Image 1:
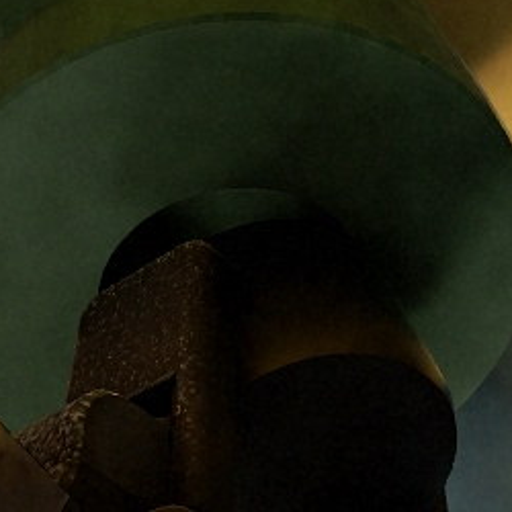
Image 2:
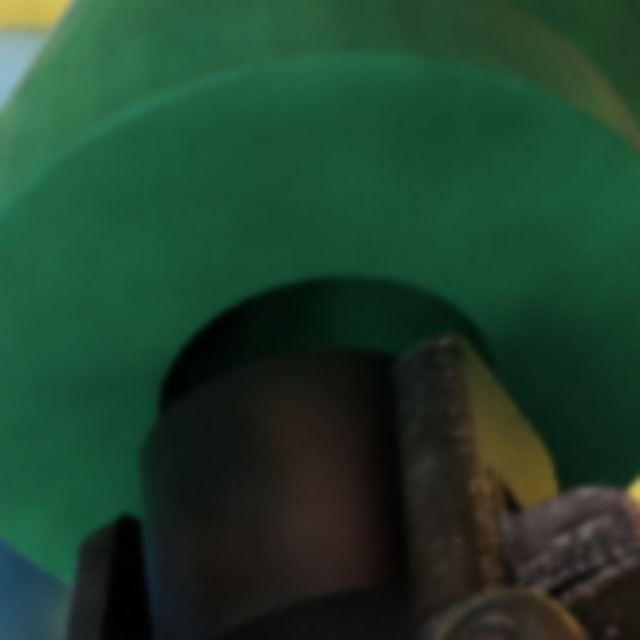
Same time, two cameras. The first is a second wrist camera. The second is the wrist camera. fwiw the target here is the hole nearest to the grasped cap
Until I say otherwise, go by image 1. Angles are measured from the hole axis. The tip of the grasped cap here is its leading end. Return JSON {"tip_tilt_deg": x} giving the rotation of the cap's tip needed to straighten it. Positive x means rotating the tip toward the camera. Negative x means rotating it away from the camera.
{"tip_tilt_deg": 4}

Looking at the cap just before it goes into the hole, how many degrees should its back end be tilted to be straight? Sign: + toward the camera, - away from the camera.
-4°

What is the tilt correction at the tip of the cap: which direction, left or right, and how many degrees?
Right, 7°

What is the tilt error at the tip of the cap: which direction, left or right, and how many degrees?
Left, 7°

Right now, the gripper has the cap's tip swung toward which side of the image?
Left

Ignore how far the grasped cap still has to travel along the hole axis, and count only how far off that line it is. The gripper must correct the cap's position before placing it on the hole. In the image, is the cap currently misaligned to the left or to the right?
To the right

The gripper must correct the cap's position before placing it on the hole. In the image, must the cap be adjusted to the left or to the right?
To the left

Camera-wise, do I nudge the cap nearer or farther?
nearer

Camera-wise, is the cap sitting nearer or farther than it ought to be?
farther
